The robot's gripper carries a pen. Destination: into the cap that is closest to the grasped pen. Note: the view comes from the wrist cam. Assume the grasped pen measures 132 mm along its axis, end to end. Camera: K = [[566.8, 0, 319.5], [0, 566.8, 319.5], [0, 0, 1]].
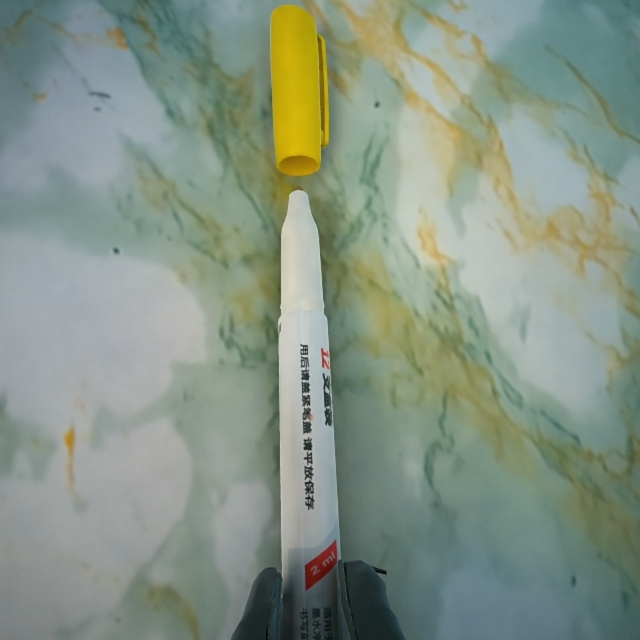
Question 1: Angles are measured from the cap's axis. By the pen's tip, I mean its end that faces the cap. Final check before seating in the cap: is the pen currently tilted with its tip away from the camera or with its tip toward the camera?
It is tilted with its tip 8° away from the camera.
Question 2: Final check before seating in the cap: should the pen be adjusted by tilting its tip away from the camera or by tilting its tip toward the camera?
It should be adjusted by tilting its tip 8° toward the camera.
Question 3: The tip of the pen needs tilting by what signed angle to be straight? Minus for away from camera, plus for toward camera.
+8°
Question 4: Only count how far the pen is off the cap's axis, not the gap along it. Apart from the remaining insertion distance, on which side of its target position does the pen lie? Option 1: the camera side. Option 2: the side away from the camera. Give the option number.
1
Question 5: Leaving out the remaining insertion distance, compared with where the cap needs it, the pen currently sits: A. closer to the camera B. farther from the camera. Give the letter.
A
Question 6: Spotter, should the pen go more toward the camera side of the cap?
No
